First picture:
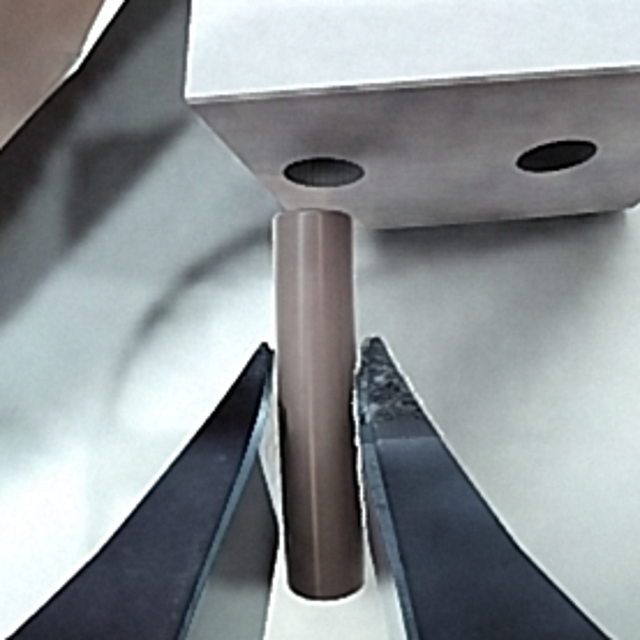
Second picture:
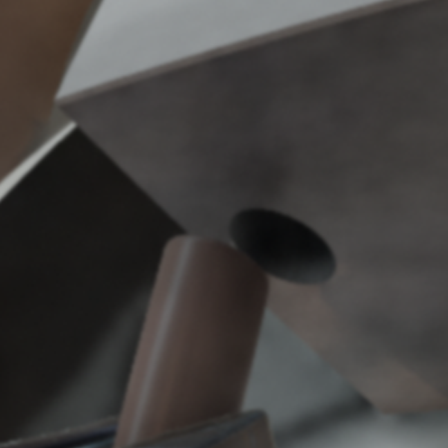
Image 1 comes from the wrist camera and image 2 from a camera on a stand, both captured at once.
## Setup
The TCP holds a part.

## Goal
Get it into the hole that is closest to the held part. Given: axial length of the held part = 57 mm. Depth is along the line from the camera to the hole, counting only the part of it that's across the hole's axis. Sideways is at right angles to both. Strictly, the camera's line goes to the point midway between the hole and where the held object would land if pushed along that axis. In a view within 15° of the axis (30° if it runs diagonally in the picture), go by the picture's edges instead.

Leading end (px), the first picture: [313, 216]
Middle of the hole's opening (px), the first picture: [323, 173]
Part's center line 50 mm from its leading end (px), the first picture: [325, 539]
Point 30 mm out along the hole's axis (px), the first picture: [328, 351]
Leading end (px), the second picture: [218, 265]
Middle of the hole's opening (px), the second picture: [282, 248]
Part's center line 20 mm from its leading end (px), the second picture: [183, 414]
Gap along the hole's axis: 9.7 mm
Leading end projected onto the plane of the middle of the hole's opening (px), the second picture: [238, 202]
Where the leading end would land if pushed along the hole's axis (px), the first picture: [312, 155]
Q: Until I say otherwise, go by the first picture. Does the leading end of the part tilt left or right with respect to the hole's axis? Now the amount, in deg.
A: Right, 0.1°
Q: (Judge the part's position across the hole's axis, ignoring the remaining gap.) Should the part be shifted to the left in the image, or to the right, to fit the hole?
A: It should be shifted to the right.
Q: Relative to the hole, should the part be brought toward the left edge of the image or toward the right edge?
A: It should be brought toward the right edge.
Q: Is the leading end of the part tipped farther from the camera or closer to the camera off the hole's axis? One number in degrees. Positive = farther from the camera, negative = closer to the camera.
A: -4.3
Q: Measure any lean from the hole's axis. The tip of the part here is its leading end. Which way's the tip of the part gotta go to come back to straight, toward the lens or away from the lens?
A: Away
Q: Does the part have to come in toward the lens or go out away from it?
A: out
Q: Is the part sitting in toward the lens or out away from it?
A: in
